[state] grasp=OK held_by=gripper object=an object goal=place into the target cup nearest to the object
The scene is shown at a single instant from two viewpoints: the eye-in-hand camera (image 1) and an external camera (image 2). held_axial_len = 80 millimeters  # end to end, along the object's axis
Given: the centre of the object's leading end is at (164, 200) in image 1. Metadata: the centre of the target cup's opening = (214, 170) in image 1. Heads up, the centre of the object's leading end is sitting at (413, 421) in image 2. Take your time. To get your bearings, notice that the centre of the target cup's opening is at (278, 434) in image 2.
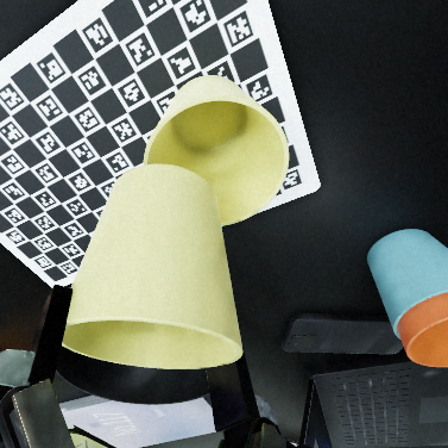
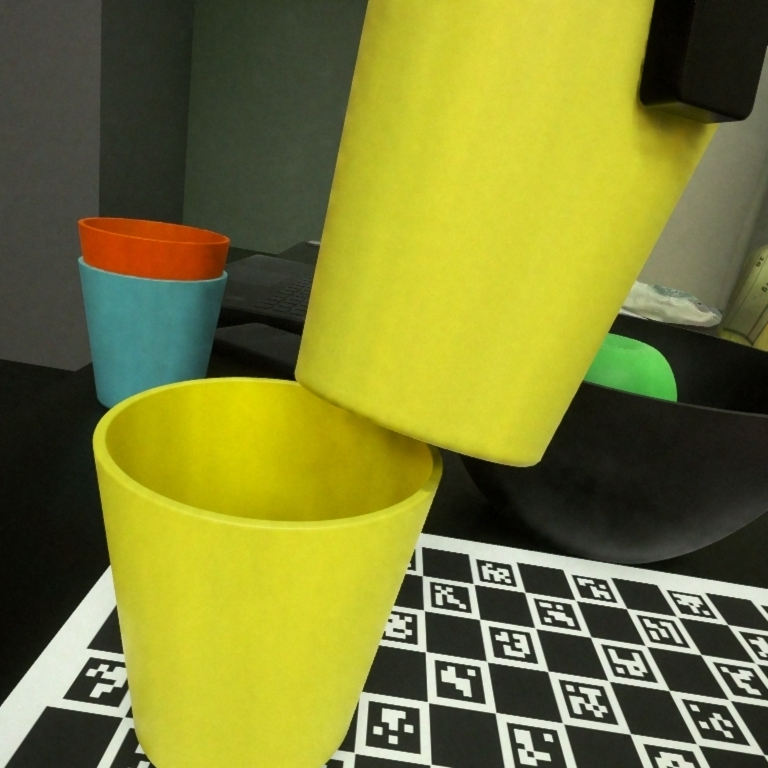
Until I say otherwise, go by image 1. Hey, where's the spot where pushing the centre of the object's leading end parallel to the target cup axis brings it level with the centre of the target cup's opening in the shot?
(165, 191)
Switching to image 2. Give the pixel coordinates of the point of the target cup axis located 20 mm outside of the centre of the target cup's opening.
(287, 352)
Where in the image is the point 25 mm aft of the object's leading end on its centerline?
(450, 317)
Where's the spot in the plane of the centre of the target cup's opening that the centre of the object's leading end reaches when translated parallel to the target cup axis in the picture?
(406, 456)
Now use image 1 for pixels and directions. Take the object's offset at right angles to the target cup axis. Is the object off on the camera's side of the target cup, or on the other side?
the other side
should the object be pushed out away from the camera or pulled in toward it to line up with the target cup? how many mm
pulled in toward the camera, 12.9 mm
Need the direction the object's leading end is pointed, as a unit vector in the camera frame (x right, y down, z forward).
[0.08, -0.84, 0.54]
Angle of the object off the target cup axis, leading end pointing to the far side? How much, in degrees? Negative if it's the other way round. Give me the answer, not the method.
-17
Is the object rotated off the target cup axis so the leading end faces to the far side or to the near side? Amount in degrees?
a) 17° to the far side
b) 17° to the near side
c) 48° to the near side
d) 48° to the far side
b
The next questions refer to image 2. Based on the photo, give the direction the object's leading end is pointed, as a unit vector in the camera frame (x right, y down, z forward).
[-0.33, 0.94, 0.07]
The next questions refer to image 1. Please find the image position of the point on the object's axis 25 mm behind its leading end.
(160, 238)
